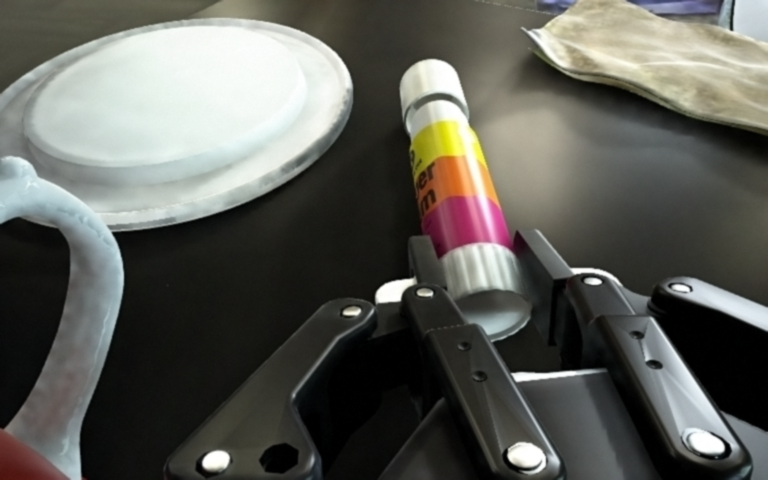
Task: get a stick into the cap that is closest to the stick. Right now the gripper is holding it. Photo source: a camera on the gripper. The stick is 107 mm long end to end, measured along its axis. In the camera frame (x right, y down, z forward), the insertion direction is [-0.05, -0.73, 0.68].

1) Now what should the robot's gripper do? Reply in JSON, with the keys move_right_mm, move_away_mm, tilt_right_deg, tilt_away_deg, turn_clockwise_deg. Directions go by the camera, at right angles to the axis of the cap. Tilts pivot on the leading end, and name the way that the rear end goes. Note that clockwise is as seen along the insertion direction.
{"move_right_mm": -0.2, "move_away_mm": 2.1, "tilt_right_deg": -1, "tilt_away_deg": 0, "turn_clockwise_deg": 0}

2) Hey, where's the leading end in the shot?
[437, 123]

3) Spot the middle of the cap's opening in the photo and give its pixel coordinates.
[436, 119]

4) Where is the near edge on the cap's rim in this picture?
[430, 93]

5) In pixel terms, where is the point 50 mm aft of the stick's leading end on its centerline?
[455, 195]

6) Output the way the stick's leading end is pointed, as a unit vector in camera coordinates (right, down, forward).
[-0.07, -0.72, 0.69]

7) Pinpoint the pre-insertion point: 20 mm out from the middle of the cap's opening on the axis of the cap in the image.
[441, 145]

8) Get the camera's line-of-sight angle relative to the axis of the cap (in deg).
35°

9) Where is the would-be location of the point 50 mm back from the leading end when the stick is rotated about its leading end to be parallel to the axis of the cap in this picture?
[452, 197]

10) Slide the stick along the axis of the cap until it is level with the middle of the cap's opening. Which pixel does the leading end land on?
[435, 116]
